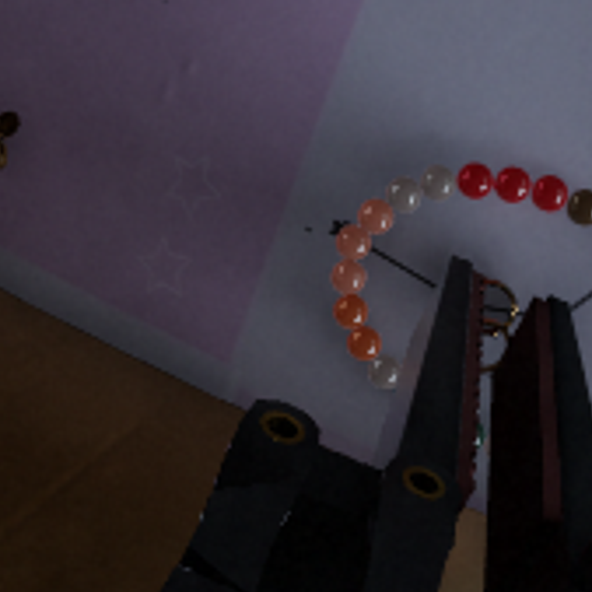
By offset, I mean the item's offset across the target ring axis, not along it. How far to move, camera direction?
3.3 mm toward the camera.

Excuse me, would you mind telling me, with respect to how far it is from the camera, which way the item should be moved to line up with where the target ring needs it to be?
Nearer the camera
